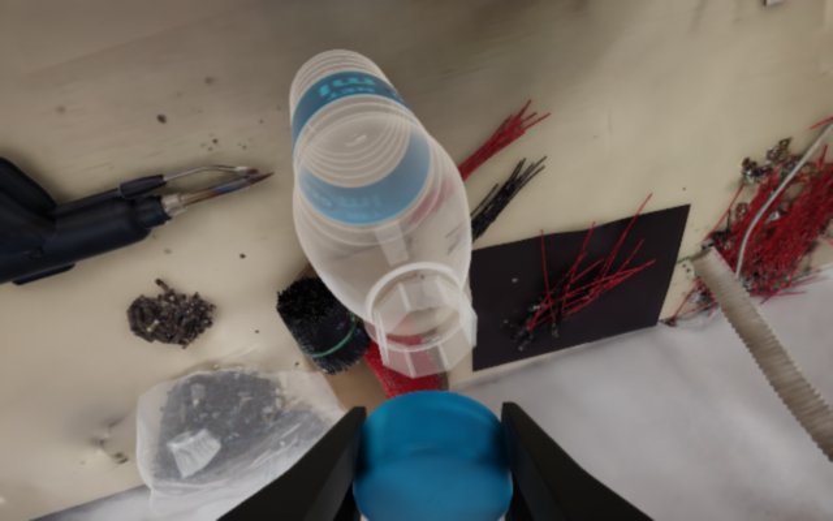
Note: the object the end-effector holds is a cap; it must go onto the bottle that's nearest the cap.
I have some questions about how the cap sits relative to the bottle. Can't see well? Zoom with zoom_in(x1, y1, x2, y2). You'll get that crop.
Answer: zoom_in(250, 181, 590, 521)
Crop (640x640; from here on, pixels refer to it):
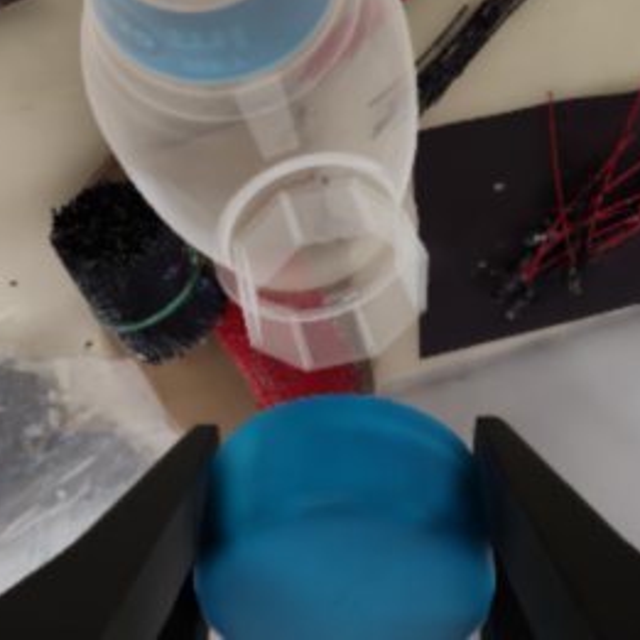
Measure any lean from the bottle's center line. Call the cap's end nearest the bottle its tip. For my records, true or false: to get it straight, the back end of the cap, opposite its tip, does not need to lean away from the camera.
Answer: False
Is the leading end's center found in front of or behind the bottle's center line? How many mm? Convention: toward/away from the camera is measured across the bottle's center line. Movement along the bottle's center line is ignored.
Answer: Behind, 6.2 mm
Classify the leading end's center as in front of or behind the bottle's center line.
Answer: Behind
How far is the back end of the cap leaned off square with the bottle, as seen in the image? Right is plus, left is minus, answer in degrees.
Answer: -13°
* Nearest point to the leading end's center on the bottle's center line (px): [390, 440]
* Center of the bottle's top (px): [339, 301]
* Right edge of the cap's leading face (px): [479, 469]
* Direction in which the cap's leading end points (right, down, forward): [0.02, -0.50, 0.87]
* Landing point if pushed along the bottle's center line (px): [300, 348]
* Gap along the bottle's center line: 23.4 mm
